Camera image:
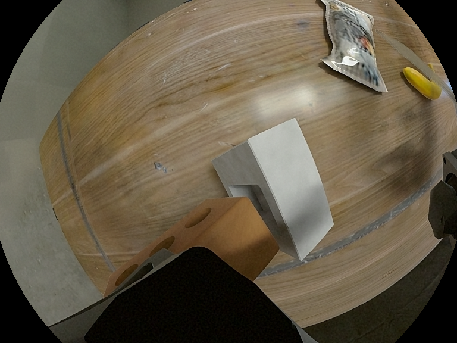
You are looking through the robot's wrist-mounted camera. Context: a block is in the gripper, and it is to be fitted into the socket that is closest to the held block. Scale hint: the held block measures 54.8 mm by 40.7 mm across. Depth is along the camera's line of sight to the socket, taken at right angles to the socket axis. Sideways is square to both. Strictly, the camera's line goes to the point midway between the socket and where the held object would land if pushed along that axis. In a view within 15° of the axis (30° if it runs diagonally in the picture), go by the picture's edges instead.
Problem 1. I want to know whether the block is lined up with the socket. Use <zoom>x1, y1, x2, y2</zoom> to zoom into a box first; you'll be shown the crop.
<zoom>170, 130, 370, 330</zoom>
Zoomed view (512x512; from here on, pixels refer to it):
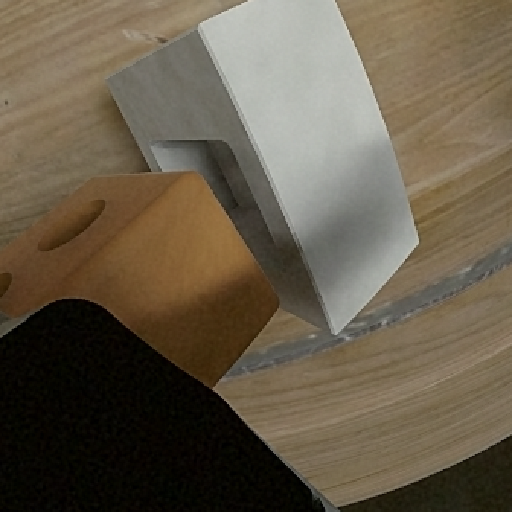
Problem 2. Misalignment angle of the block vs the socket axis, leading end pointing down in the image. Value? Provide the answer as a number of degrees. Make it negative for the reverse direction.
-10
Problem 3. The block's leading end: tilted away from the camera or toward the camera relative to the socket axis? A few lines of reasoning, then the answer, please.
If it were straight, the block would be seen about 75° from end-on
It's seen about 68° from end-on
Its rear end leans 75 - 68 = 7° toward the camera, so its leading end points away from the camera
=> away
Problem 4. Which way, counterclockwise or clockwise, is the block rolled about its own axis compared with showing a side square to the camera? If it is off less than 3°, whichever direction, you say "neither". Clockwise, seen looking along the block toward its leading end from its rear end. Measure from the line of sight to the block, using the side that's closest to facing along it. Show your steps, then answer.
Across its leading end, its midline runs from (138, 170) to (215, 280)
Square to the camera, that would run from (127, 177) to (233, 281)
So it's rolled about 27° clockwise
=> clockwise
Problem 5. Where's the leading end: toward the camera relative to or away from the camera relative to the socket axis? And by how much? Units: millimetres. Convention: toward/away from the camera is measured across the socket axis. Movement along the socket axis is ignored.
toward, 14.4 mm
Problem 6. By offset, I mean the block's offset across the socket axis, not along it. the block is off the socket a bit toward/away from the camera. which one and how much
toward, 14.4 mm
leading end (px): (179, 229)
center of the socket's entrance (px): (208, 199)
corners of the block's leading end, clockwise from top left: (98, 173), (202, 165), (285, 297), (166, 267)
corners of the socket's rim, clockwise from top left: (146, 140), (227, 139), (288, 274), (196, 236)
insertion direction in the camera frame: [0.82, -0.45, 0.34]
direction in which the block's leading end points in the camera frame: [0.68, -0.53, 0.50]
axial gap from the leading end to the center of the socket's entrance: 16.8 mm
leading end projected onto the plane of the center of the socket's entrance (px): (228, 196)
